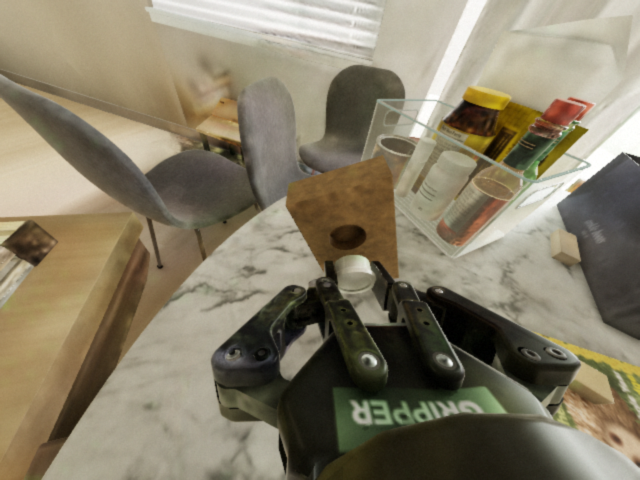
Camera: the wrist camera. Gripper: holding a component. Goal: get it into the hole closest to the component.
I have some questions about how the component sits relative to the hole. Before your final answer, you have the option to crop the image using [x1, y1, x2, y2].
[290, 200, 390, 300]
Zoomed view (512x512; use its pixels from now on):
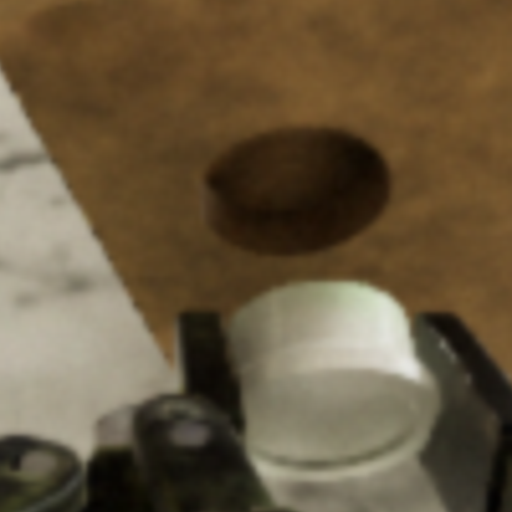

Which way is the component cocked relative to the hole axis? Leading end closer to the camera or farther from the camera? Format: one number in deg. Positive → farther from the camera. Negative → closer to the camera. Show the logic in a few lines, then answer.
If it were straight, the component would be seen about 56° from end-on
It's seen about 57° from end-on
Its rear end leans 57 - 56 = 1° farther from the camera, so its leading end points closer to the camera
=> -1

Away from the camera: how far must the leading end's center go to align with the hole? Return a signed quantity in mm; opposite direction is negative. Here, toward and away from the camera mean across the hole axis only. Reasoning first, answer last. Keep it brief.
Leading end at [315, 333], hole at [294, 195]
Gap along the axis ≈ 17.1 mm
Pushed straight in, it lands at [302, 250]
Its miss has a component of 55.6 px farther from the camera
Scale that way ≈ 3.9 px/mm
Offset = 55.6 / 3.9 = 14.3 mm
=> -14.3
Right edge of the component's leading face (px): [407, 322]
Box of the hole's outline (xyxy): [198, 126, 391, 255]
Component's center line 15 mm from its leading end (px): [326, 418]
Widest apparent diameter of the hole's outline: 194 px
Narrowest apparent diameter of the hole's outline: 128 px
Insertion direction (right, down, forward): [-0.02, -0.75, 0.67]
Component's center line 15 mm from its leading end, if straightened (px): [327, 417]
